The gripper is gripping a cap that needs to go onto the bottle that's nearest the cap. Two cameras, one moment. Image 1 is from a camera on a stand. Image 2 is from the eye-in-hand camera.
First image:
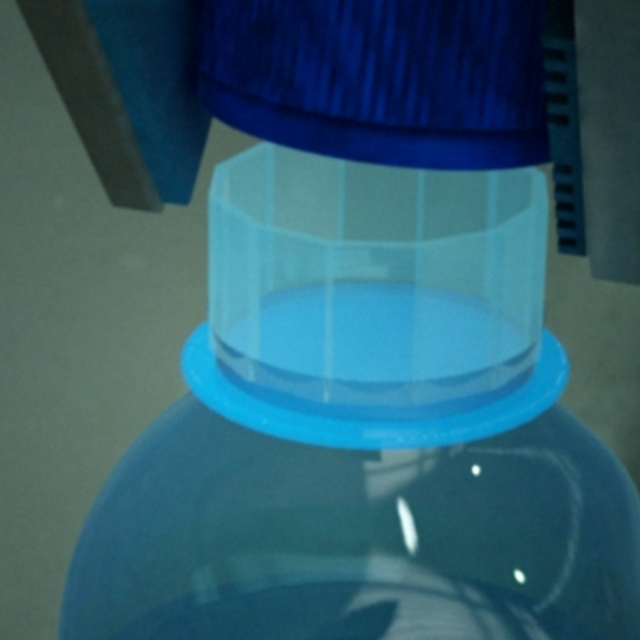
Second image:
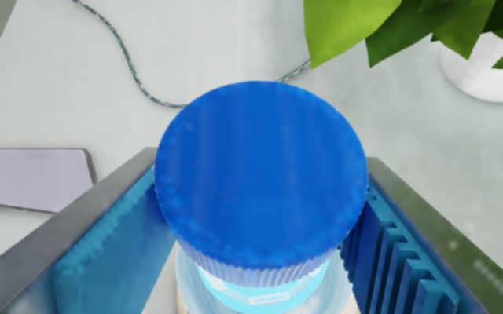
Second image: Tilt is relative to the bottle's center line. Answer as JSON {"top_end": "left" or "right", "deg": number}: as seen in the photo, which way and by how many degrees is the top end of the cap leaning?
{"top_end": "right", "deg": 5}

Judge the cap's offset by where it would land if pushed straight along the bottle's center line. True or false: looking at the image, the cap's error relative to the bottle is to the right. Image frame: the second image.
True

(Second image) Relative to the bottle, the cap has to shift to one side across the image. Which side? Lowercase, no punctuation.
left

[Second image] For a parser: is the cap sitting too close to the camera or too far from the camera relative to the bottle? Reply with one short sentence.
It is too far from the camera.

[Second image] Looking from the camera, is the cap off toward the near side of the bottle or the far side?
Far side

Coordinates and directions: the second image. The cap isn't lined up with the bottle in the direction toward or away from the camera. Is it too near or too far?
Too far

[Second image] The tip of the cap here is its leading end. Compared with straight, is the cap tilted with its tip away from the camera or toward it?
It's tilted with its tip toward the camera.
